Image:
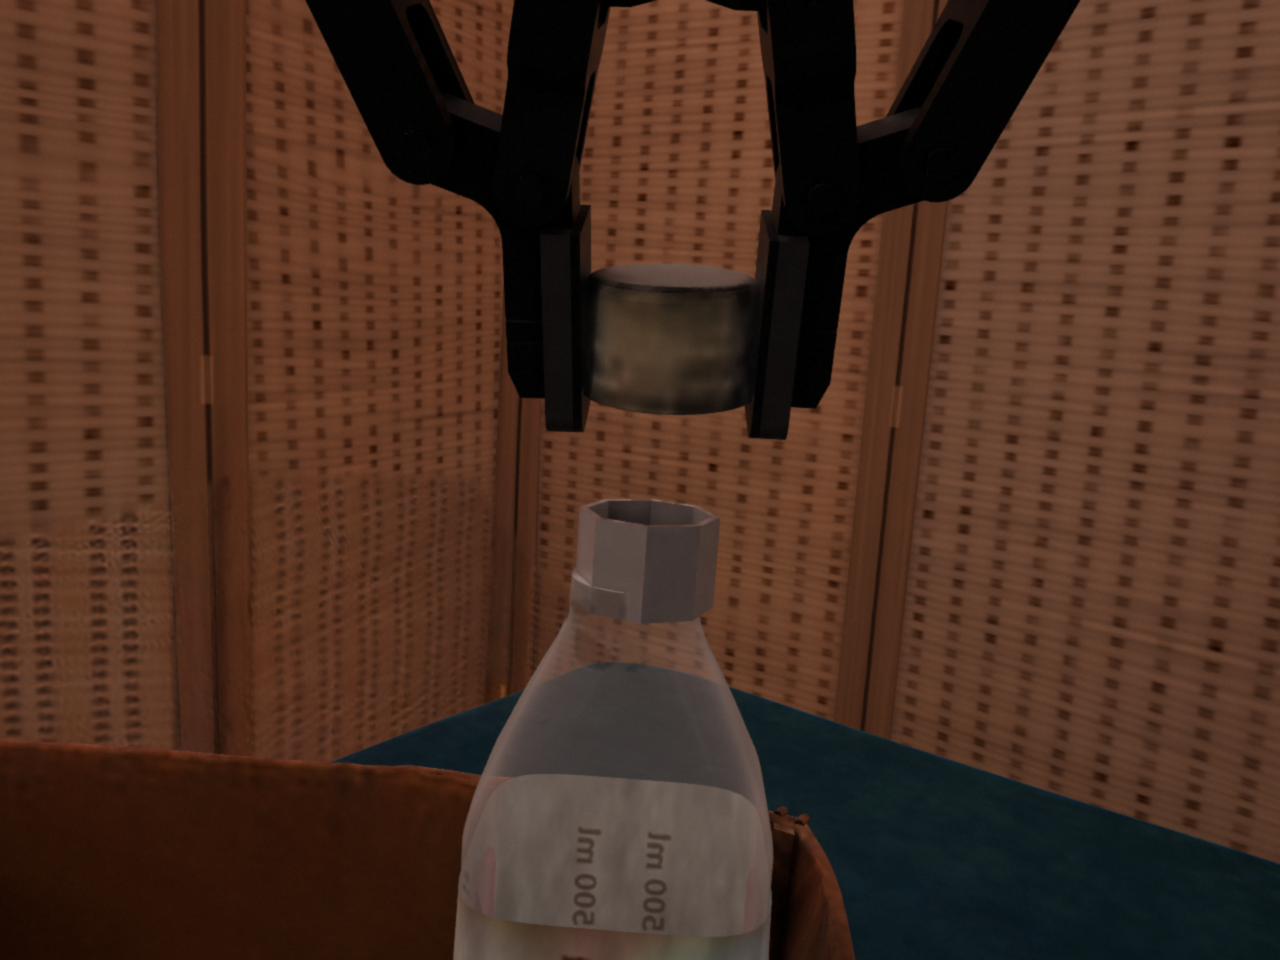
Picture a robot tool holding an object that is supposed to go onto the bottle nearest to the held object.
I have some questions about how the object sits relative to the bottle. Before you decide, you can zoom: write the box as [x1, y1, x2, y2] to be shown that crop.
[490, 200, 840, 550]
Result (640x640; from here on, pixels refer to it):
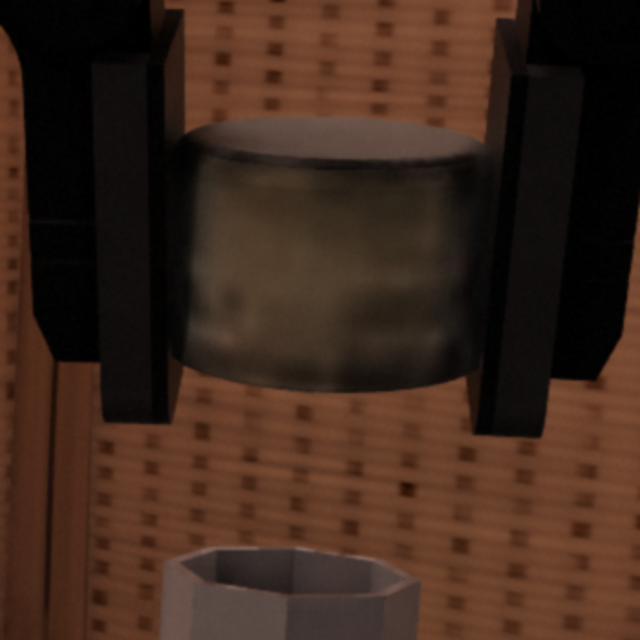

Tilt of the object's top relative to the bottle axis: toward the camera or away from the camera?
Toward

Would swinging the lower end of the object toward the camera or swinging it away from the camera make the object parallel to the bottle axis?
Toward

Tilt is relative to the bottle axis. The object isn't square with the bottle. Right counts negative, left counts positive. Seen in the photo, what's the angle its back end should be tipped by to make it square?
-2°

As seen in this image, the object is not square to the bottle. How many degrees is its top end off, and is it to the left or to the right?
2 degrees, to the left

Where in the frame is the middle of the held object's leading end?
x=326, y=349

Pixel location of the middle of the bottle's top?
x=291, y=570

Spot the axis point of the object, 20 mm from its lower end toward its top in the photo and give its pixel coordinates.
x=333, y=150

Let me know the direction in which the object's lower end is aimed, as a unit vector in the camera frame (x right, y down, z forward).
[-0.03, 0.94, 0.34]

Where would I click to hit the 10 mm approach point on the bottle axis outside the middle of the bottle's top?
x=297, y=474

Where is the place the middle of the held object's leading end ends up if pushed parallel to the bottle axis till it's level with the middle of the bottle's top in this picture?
x=311, y=570

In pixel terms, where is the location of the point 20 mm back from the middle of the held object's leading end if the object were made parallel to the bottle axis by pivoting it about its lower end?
x=339, y=148
